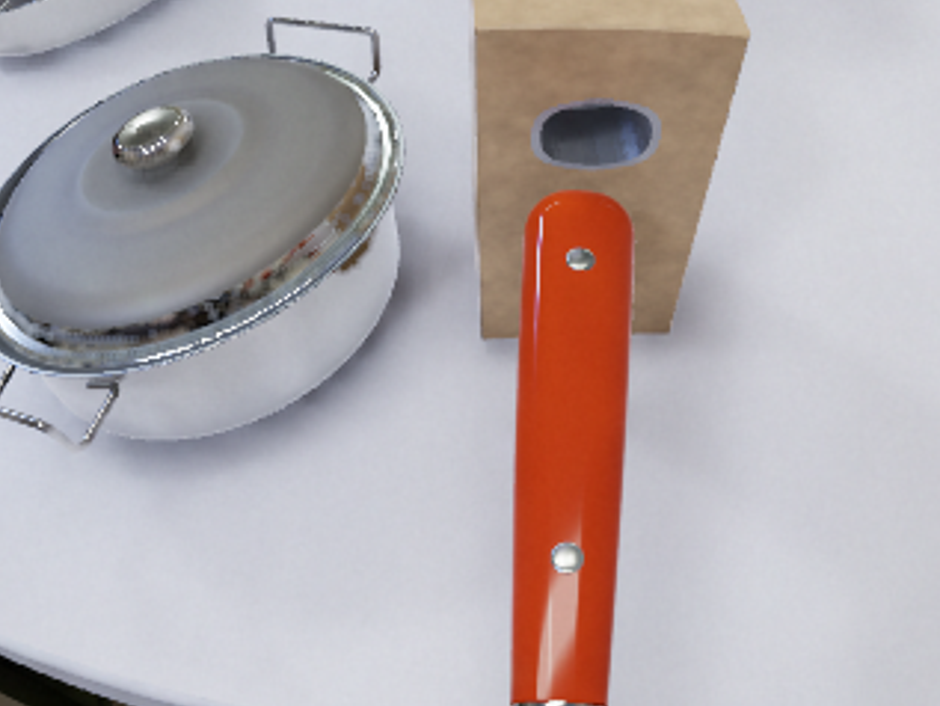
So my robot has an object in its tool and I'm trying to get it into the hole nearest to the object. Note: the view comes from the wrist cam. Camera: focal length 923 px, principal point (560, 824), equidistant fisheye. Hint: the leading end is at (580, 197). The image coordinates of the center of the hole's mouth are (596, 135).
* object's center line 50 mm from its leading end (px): (569, 456)
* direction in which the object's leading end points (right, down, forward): [0.04, -1.00, 0.01]
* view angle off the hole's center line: 41 degrees
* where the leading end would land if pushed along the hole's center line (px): (573, 155)
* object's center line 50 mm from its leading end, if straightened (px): (617, 438)

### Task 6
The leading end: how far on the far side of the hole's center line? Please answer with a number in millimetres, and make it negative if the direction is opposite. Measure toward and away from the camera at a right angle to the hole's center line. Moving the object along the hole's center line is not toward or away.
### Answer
+4.0

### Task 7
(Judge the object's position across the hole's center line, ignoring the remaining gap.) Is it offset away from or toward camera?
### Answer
Away

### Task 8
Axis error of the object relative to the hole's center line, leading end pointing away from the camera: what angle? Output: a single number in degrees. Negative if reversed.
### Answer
-5

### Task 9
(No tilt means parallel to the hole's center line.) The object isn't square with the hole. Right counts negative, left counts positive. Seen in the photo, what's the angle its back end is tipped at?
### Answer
8°

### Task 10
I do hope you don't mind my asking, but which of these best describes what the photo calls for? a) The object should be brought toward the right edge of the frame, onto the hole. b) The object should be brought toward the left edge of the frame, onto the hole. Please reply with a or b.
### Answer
a

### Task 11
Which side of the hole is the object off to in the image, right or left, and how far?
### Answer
Left, 4.4 mm
